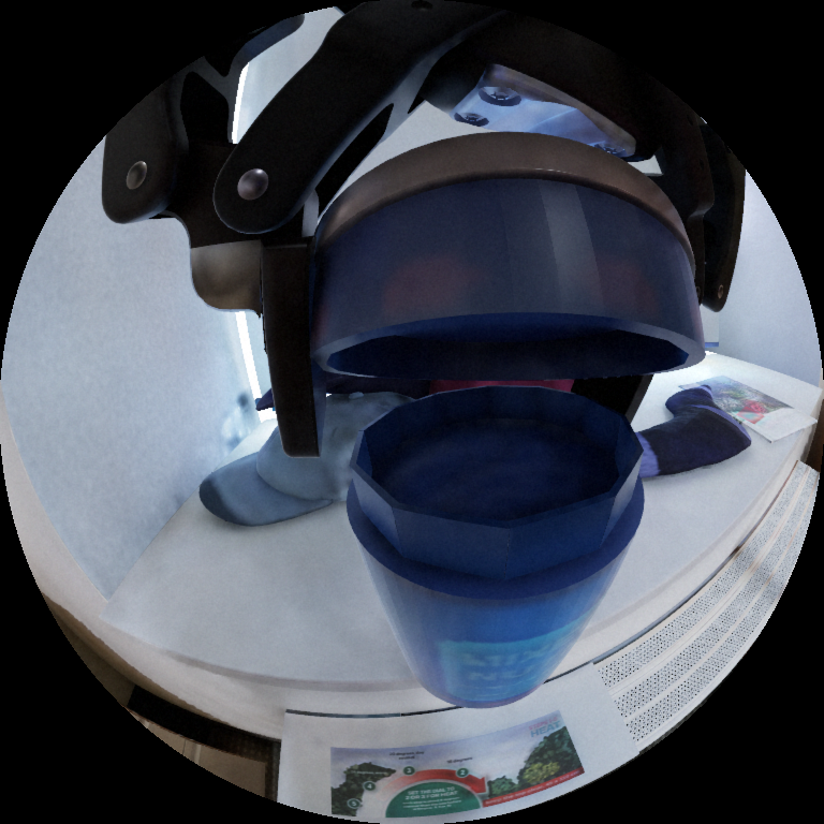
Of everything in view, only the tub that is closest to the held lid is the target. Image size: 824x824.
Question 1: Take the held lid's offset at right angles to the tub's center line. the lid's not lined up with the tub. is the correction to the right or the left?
to the left

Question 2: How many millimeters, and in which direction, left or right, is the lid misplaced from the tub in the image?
2.8 mm, right

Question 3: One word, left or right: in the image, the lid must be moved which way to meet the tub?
left

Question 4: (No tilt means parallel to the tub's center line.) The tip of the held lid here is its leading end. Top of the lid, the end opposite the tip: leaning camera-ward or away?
Away

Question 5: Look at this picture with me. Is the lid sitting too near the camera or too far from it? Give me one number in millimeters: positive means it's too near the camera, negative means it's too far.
+4.6 mm

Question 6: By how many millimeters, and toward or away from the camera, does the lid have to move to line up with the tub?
4.6 mm away from the camera.

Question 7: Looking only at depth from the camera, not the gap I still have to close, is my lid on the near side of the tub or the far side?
It's on the near side.

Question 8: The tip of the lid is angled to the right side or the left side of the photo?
It is angled to the left side.

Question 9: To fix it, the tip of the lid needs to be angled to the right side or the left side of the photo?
It needs to be angled to the right side.

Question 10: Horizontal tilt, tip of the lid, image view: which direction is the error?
Left
